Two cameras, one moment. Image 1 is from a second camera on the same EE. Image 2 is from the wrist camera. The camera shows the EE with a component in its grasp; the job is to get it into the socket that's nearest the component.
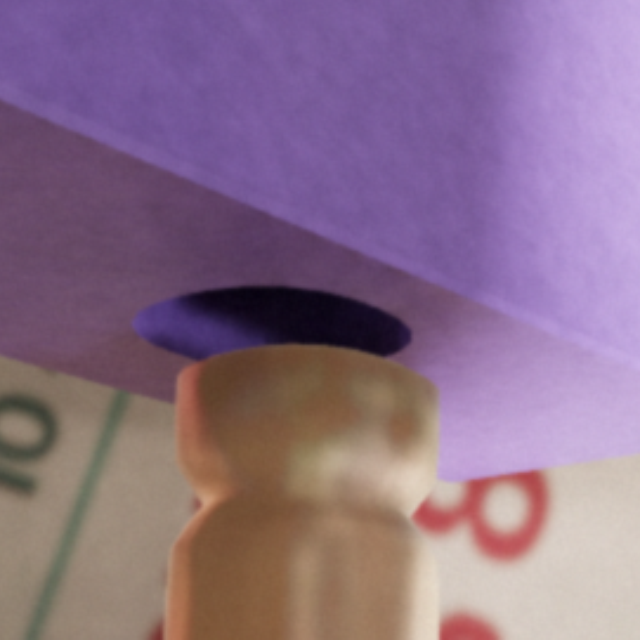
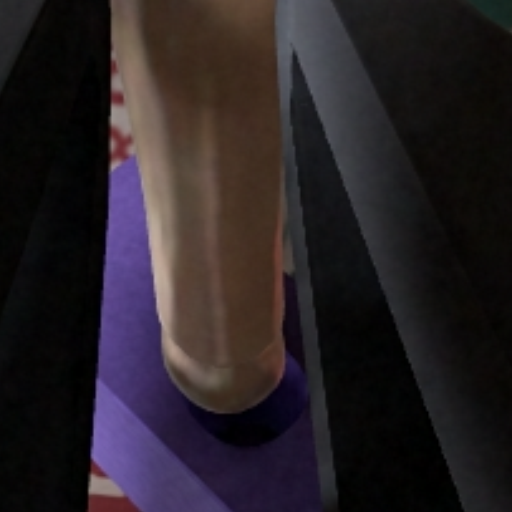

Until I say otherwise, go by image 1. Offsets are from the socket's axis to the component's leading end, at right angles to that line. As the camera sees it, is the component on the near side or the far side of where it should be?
the far side

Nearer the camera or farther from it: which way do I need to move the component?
Nearer the camera.

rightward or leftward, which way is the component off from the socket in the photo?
rightward
